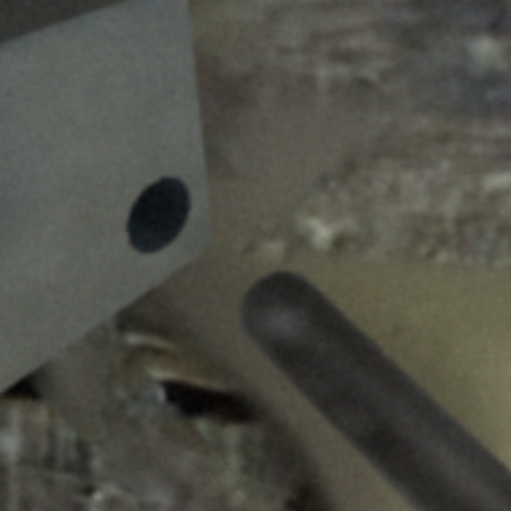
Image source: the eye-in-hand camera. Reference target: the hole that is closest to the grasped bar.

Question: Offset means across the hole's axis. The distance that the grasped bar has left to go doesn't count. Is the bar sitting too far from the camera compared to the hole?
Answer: No
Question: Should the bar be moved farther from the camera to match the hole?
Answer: Yes
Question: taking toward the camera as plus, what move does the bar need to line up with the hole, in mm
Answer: -6.5 mm
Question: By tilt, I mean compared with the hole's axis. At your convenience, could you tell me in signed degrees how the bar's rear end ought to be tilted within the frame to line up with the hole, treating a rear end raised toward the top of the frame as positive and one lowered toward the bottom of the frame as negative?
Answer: +14°
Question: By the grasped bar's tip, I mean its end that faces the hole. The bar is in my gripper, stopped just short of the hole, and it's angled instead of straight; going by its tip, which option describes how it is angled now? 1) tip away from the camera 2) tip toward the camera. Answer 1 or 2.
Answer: 1
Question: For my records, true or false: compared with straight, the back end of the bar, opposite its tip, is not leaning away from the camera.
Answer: True
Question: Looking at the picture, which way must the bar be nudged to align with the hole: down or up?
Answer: Up
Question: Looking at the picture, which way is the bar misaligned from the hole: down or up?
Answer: Down
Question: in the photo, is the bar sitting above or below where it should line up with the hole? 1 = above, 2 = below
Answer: 2
